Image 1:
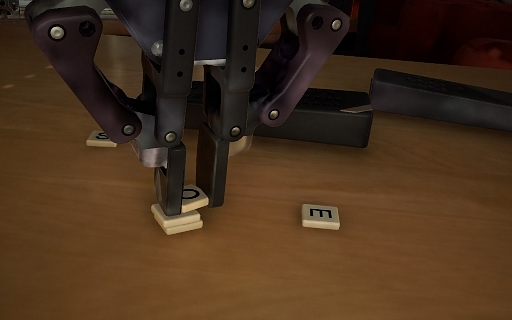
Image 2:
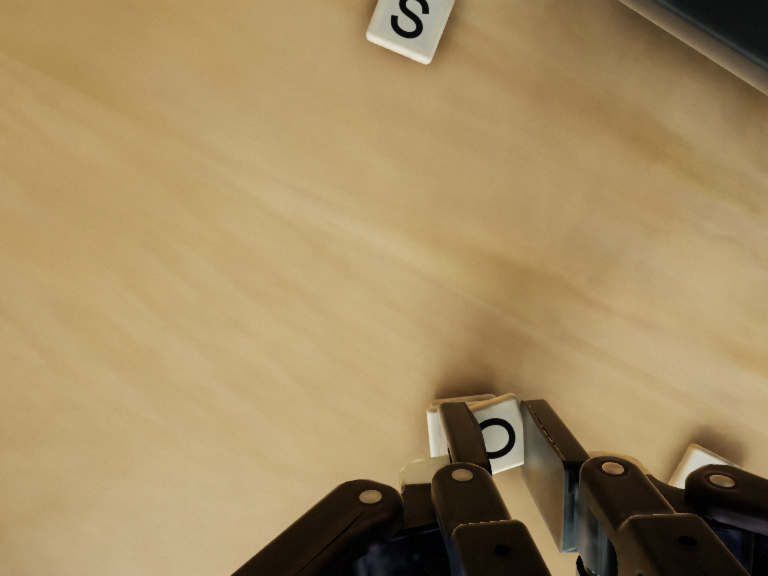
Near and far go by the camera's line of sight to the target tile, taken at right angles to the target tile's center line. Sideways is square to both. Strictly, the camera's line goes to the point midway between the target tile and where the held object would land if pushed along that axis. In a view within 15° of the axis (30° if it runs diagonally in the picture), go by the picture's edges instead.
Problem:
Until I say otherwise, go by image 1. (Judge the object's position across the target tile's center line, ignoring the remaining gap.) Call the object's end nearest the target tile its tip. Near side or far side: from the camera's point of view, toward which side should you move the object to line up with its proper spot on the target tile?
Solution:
Near side
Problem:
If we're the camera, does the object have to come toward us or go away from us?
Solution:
toward us
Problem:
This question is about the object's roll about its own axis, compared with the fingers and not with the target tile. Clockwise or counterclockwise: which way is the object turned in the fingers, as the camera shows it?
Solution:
counterclockwise
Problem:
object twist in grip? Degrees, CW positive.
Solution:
-16°
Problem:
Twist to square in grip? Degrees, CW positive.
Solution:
+16°
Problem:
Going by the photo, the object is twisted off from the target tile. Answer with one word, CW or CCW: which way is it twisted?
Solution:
CCW
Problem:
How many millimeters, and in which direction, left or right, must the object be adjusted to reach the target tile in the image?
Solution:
5.7 mm, left
